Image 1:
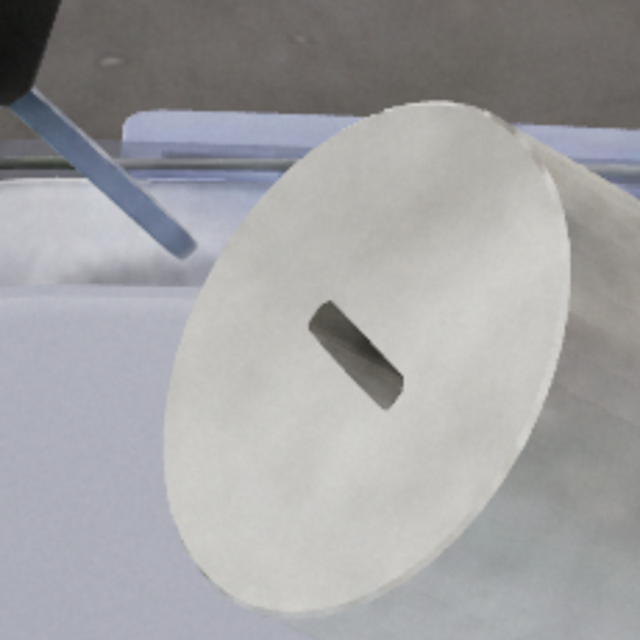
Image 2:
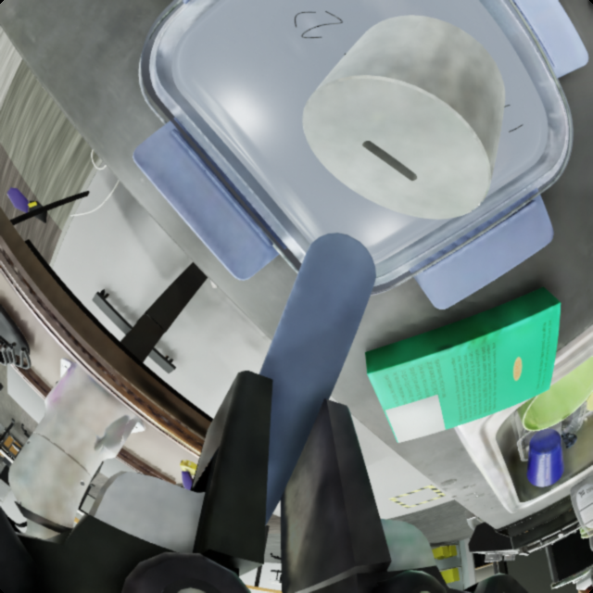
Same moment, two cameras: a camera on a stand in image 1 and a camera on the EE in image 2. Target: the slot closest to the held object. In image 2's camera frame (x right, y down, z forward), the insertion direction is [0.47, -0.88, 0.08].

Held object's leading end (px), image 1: [175, 236]
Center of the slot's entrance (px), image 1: [356, 354]
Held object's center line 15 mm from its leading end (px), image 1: [86, 162]
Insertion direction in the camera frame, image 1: [0.67, 0.34, 0.66]
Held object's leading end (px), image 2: [351, 238]
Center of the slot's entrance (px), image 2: [390, 160]
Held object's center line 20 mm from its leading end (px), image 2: [322, 315]
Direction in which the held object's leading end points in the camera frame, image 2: [0.37, -0.90, 0.23]
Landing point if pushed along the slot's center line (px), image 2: [392, 156]
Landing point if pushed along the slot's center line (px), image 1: [365, 336]

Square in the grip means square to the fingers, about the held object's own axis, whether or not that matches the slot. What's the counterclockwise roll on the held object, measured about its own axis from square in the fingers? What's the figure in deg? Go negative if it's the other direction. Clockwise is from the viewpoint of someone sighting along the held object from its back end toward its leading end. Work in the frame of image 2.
1

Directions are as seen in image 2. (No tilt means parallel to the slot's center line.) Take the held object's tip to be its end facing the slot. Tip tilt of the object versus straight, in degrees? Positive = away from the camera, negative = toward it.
+9°

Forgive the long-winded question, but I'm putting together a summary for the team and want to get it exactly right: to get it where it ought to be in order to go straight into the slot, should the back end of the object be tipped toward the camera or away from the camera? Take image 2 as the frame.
Away

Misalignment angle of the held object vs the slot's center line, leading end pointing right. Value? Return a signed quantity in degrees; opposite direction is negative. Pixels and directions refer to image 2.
-6

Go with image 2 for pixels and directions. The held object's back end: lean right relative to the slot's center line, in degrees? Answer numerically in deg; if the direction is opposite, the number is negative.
6

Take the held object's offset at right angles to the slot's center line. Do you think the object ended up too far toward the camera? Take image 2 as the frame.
Yes

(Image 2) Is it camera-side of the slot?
Yes.

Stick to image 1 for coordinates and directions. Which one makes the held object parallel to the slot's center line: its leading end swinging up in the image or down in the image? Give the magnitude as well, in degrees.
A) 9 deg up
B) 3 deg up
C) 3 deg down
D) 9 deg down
A

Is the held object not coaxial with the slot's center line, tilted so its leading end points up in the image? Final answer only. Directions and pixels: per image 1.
No

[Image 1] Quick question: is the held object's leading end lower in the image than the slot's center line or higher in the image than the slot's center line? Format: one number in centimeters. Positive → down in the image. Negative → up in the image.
-0.21

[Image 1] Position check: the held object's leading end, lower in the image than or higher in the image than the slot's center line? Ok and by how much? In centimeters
0.21 cm higher
